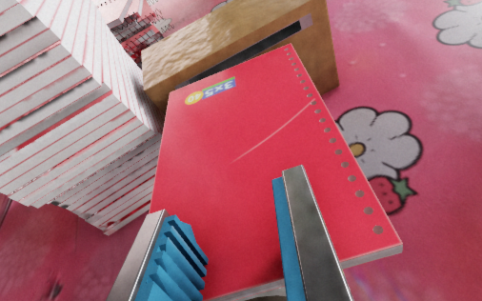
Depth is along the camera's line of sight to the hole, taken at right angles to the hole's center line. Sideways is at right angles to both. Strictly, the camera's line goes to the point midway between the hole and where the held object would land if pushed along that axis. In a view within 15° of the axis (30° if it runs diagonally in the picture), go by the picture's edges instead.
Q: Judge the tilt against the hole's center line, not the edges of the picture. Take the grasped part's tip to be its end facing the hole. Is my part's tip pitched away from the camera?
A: Yes.
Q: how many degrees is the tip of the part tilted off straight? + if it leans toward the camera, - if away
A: -5°
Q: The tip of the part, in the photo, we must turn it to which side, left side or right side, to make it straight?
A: left
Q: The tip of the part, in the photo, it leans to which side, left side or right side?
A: right
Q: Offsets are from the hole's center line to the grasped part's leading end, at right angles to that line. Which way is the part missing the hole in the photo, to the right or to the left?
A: It's missing it to the left.
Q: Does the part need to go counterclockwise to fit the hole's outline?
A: Yes
